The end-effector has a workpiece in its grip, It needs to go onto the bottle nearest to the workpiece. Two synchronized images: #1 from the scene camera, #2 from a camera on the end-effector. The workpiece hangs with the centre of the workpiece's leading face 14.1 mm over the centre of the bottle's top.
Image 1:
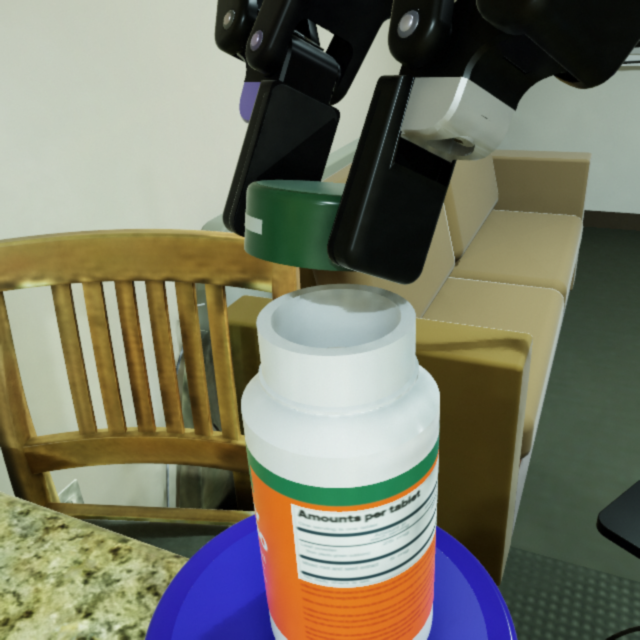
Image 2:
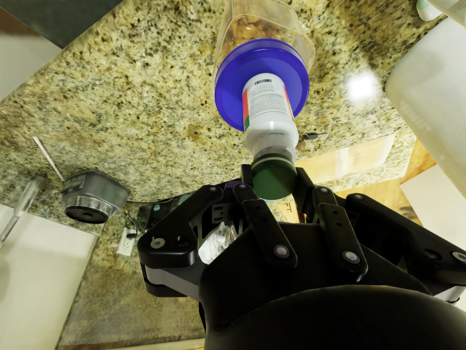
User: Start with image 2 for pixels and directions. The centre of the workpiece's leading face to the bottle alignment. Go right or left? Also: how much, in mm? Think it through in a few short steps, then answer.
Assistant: Leading end at (271, 171), bottle at (274, 160)
Gap along the axis ≈ 14.1 mm
Pushed straight on, it lands at (269, 159)
Its miss has a component of 4.7 px left
Scale that way ≈ 1.16 px/mm
Offset = 4.7 / 1.16 = 4.1 mm
=> Right, 4.1 mm
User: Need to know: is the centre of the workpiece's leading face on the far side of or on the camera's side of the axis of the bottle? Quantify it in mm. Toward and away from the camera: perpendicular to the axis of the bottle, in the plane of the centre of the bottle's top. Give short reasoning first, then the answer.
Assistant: Image 2: leading end at (271, 171), bottle at (274, 160)
Image 1: leading end at (326, 253), bottle at (335, 315)
Let g be the gap along the axis, d the offset away from image 2's camera, and s the offset to the right in image 2
s ≈ -4.0 mm
In image 2 it looks 9.0 mm out along the axis: 0.78 g + 0.63 d + 0.01 s = 9.0
In image 1 it looks 14.7 mm out along the axis: 0.89 g - 0.36 d - 0.27 s = 14.7
Solving: g = 14.1 mm, d = -3.1 mm
=> Camera's side, 3.1 mm
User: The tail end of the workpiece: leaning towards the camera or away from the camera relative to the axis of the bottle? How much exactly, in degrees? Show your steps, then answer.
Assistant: If it were straight, the workpiece would be seen about 54° from end-on
It's seen about 41° from end-on
Its tail end leans 54 - 41 = 13° towards the camera, so its leading end points away from the camera
=> Towards, 13°
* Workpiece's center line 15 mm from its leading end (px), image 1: (331, 188)
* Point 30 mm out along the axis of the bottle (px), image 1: (329, 191)
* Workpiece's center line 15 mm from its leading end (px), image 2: (273, 184)
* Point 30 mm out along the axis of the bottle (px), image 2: (279, 189)
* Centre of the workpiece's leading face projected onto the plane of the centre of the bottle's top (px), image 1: (329, 307)
